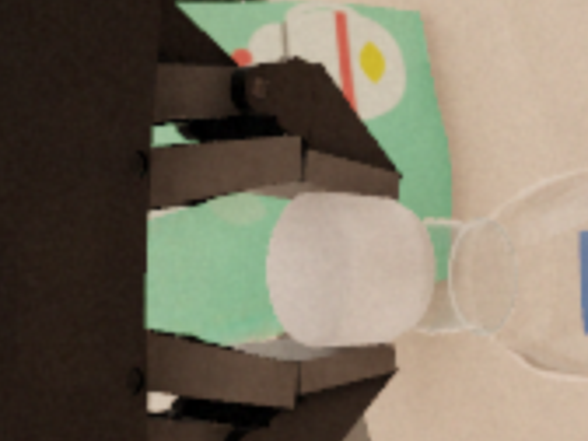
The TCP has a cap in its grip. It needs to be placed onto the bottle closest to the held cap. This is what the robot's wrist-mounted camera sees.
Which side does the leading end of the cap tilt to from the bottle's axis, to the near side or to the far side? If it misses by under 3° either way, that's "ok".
Far side
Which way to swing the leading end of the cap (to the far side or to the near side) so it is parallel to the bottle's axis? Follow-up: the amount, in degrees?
15° to the near side
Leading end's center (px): [391, 269]
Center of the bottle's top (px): [424, 276]
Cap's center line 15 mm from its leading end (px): [340, 269]
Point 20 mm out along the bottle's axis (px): [346, 276]
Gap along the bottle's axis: 8.8 mm
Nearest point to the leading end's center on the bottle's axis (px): [390, 276]
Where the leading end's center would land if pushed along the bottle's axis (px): [424, 269]
